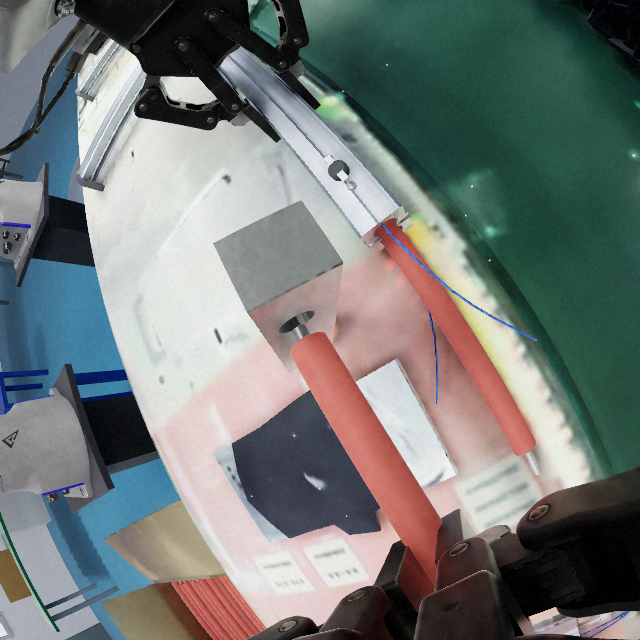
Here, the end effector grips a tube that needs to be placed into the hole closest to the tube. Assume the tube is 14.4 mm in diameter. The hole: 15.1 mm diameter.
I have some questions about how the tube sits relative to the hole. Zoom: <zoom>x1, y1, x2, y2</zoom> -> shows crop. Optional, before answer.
<zoom>220, 280, 400, 460</zoom>
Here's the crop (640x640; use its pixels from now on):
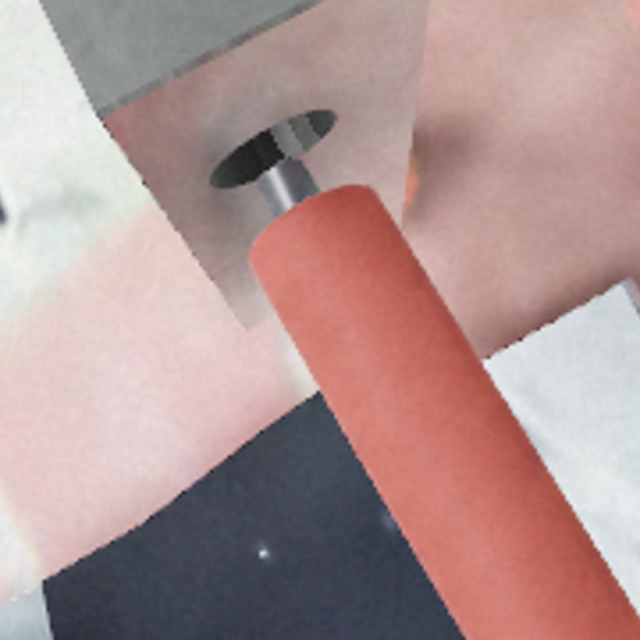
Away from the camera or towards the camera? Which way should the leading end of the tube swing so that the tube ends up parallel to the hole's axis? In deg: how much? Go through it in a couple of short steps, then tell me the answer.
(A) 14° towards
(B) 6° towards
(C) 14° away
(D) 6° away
If it were straight, the tube would be seen about 74° from end-on
It's seen about 68° from end-on
Its rear end leans 74 - 68 = 6° towards the camera, so its leading end points away from the camera
Answer: B
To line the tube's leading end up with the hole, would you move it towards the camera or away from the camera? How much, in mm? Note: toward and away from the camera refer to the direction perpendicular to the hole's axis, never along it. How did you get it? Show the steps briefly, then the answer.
Leading end at (278, 170), hole at (273, 149)
Gap along the axis ≈ 3.4 mm
Pushed straight in, it lands at (262, 142)
Its miss has a component of 12.2 px towards the camera
Scale that way ≈ 2.79 px/mm
Offset = 12.2 / 2.79 = 4.4 mm
Answer: 4.4 mm away
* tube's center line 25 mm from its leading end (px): (403, 381)
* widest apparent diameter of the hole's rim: 144 px
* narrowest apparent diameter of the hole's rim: 41 px
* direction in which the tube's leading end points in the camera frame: [-0.49, -0.79, 0.37]
